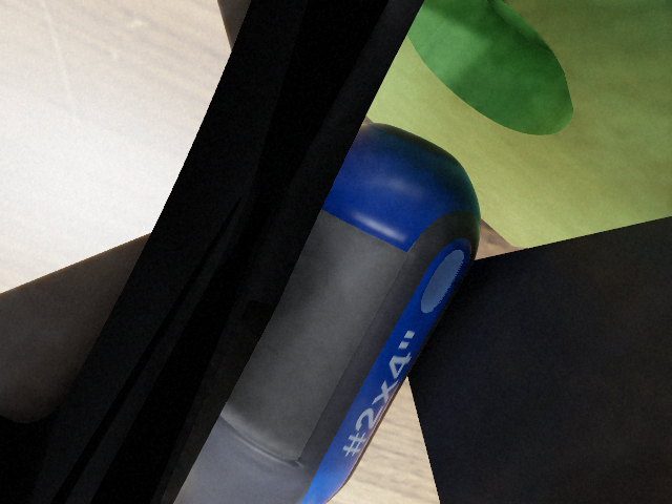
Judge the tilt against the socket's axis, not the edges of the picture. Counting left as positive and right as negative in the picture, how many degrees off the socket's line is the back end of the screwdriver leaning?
-13.9°
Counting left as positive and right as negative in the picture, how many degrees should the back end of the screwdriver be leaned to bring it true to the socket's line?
13.9°
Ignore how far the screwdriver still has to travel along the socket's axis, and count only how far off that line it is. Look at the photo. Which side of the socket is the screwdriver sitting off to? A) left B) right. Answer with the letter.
B
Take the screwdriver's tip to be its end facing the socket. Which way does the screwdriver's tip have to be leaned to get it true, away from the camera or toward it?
Away
